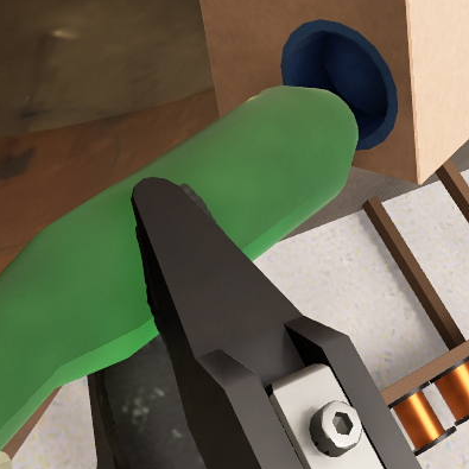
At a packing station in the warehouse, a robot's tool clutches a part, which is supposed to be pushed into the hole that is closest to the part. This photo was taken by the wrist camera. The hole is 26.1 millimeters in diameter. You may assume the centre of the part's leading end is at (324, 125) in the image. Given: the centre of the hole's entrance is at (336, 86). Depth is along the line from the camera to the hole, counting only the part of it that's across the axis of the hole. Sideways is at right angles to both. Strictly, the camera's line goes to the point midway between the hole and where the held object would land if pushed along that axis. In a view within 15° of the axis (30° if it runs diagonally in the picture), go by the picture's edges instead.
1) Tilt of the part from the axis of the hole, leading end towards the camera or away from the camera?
away

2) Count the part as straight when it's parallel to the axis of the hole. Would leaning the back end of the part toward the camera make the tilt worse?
Yes

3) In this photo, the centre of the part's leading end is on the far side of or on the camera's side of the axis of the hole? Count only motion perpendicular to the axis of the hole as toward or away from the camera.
camera's side

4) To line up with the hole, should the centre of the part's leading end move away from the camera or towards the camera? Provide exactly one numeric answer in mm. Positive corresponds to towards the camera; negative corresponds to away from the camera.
-4
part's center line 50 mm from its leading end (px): (153, 241)
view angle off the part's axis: 41 degrees
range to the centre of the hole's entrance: 18.1 cm
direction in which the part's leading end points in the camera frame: [0.56, -0.32, 0.76]
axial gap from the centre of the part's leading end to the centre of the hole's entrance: 14 mm
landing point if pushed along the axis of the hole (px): (362, 98)
